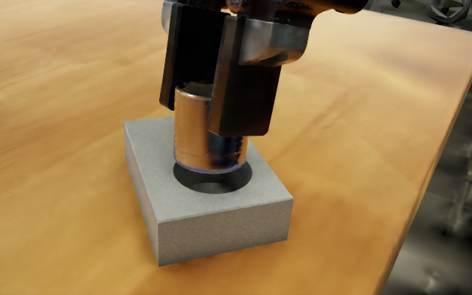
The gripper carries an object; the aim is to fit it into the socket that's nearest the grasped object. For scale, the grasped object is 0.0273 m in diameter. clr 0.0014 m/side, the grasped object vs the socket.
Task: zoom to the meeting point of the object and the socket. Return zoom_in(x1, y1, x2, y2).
zoom_in(120, 50, 300, 230)
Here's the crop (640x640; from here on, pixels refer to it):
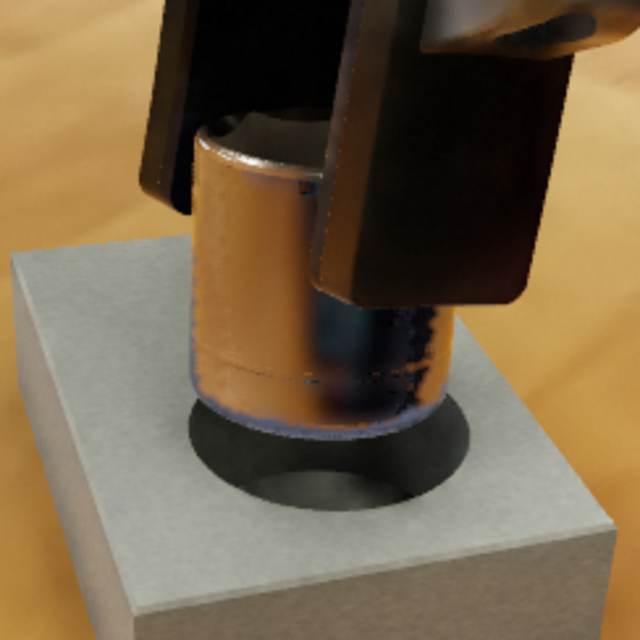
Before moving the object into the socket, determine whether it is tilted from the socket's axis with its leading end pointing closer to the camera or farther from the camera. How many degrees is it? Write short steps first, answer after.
Leading end at (318, 394)
10 mm back along its center line: (323, 304)
If it were straight, that would be at (322, 312)
The difference has a component of 9.1 px farther from the camera
At about 4.87 px/mm, that's 9.1 / 4.87 = 1.9 mm
Its top leans asin(1.9 / 10) = 11° that way, so its leading end points closer to the camera
=> closer, 11°
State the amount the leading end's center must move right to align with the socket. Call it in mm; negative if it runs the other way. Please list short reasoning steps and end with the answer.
Leading end at (318, 394), socket at (330, 426)
Gap along the axis ≈ 4.5 mm
Pushed straight in, it lands at (316, 430)
Its miss has a component of 13.5 px left
Scale that way ≈ 9.38 px/mm
Offset = 13.5 / 9.38 = 1.4 mm
=> 1.4
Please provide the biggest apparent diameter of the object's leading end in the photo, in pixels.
254 px
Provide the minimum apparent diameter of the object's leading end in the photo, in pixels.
96 px
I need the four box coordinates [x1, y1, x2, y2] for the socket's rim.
[188, 352, 469, 511]
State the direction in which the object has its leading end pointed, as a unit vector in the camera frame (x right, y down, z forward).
[-0.07, 0.94, 0.35]
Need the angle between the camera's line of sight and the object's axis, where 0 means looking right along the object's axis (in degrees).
68°
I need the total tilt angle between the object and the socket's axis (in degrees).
11°
